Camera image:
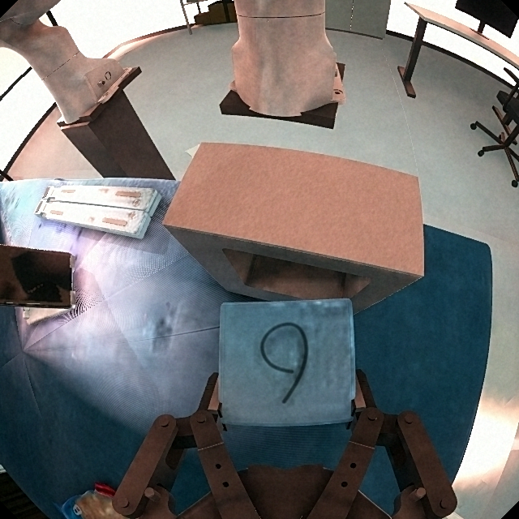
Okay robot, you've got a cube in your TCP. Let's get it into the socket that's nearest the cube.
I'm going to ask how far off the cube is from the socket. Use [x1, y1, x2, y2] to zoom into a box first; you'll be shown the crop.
[130, 190, 440, 500]
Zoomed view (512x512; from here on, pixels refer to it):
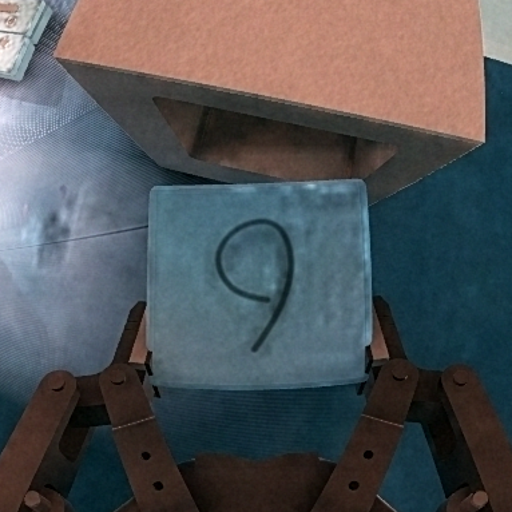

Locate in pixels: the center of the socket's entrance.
(271, 154)

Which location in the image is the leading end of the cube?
(258, 193)

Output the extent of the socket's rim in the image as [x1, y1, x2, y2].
[149, 94, 404, 191]

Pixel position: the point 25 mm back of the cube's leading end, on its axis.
(260, 256)

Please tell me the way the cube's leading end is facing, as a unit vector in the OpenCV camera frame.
[-0.01, -0.96, 0.29]

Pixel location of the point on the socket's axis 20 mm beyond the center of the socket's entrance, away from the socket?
(259, 208)

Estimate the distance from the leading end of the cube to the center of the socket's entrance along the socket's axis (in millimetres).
12

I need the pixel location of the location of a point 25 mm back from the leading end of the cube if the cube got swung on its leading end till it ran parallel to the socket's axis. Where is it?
(243, 255)

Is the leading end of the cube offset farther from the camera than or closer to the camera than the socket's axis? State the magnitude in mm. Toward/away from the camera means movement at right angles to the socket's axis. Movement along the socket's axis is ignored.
18 mm farther

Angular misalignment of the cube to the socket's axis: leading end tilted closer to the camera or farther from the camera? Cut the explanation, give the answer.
Closer

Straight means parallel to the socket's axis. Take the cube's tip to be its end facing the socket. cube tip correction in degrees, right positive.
15

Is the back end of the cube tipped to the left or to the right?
right

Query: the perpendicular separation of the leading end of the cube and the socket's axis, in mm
18
